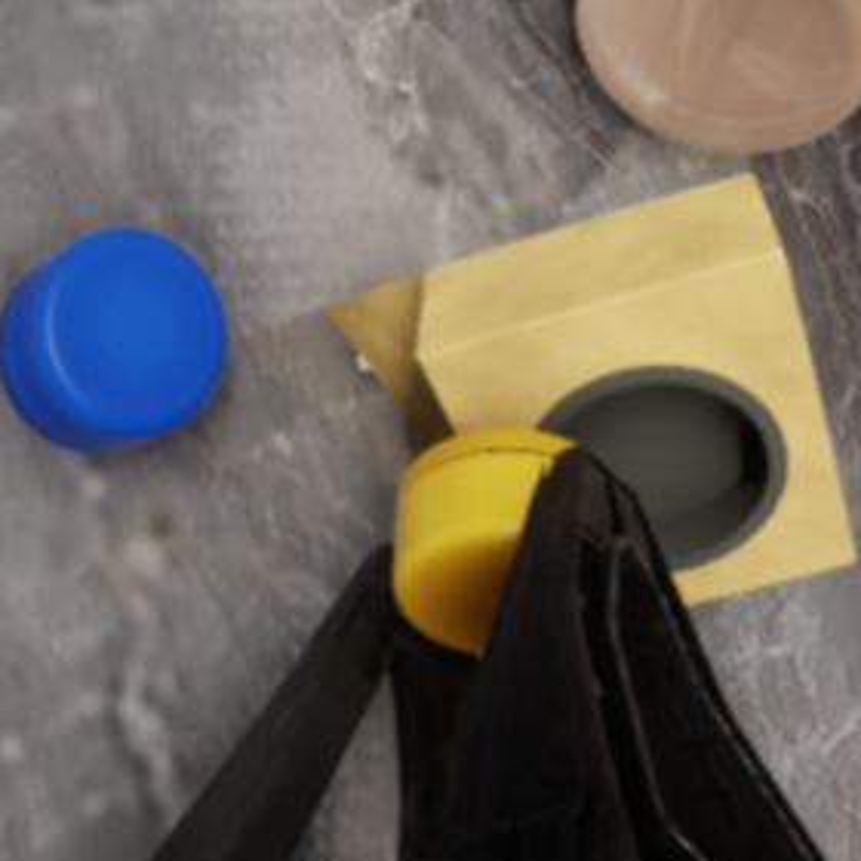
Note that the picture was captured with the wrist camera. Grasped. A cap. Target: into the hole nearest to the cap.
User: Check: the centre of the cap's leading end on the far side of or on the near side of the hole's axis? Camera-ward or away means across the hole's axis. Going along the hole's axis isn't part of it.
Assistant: near side

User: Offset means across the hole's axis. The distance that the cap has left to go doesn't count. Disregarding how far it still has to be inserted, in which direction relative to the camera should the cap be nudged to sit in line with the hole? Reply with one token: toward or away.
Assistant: away

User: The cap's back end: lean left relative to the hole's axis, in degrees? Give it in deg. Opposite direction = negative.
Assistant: 2

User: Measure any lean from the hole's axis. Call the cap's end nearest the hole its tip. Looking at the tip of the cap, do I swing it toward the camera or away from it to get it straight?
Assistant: Away

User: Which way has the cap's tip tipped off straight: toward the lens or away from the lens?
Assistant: Toward the lens, by 10°.
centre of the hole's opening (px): (655, 477)
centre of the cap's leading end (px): (508, 501)
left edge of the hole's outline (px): (539, 485)
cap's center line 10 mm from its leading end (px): (507, 560)
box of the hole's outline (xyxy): [540, 383, 769, 561]
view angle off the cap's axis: 51°
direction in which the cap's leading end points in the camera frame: [0.00, -0.82, 0.58]
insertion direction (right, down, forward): [-0.02, -0.70, 0.72]

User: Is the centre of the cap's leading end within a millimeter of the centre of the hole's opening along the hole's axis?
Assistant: no
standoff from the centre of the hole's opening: 8 mm
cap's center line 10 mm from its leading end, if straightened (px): (508, 551)
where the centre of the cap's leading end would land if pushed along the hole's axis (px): (508, 465)
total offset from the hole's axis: 21 mm
